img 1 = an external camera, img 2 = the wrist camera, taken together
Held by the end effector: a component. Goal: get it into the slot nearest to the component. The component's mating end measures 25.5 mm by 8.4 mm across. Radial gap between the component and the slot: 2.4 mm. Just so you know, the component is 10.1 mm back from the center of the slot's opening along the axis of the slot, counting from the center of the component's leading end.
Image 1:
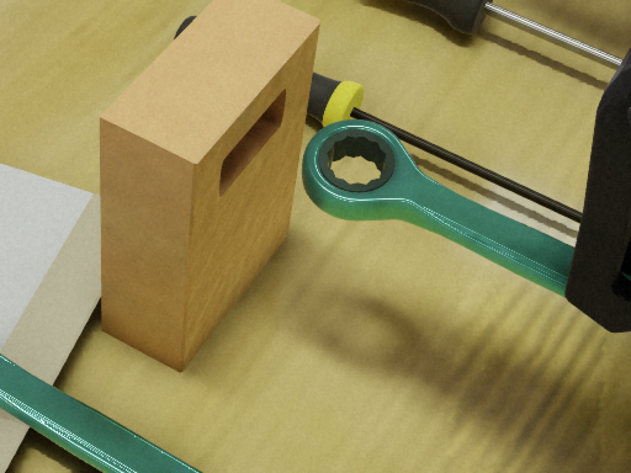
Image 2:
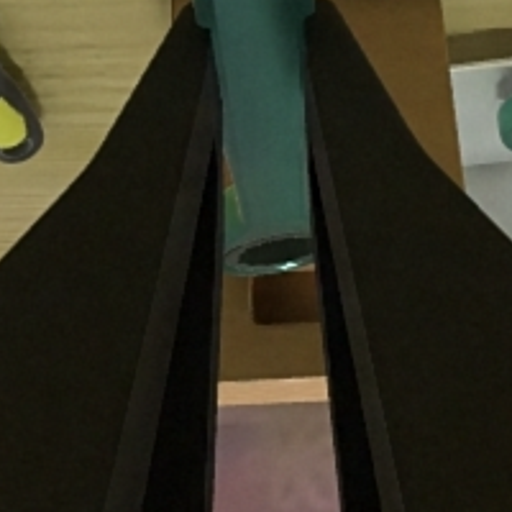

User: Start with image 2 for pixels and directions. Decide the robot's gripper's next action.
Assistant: Turn the component 7.7 degrees clockwise, as seen from its back end. Shift the component 0.0098 m right and 0.0036 m down in the image. Then slide it straight in.
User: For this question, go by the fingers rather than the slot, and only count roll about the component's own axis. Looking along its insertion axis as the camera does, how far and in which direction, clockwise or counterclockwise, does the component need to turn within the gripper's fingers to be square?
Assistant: It needs to turn 7.9° clockwise in the fingers.
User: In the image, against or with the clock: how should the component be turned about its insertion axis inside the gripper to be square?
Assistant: with the clock
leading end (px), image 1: [308, 147]
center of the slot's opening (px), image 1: [253, 142]
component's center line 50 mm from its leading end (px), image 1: [497, 237]
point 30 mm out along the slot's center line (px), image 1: [365, 196]
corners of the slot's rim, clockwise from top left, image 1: [287, 85], [282, 123], [218, 200], [221, 162]
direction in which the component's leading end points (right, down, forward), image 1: [-0.87, -0.43, 0.22]
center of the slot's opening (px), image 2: [331, 285]
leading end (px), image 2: [276, 250]
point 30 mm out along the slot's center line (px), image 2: [336, 237]
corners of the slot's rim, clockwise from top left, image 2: [247, 253], [410, 246], [417, 317], [249, 325]
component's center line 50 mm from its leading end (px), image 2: [267, 143]
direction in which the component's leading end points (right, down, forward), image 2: [0.01, 0.48, 0.88]
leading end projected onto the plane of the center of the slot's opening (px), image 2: [277, 265]
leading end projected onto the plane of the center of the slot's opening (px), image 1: [272, 129]
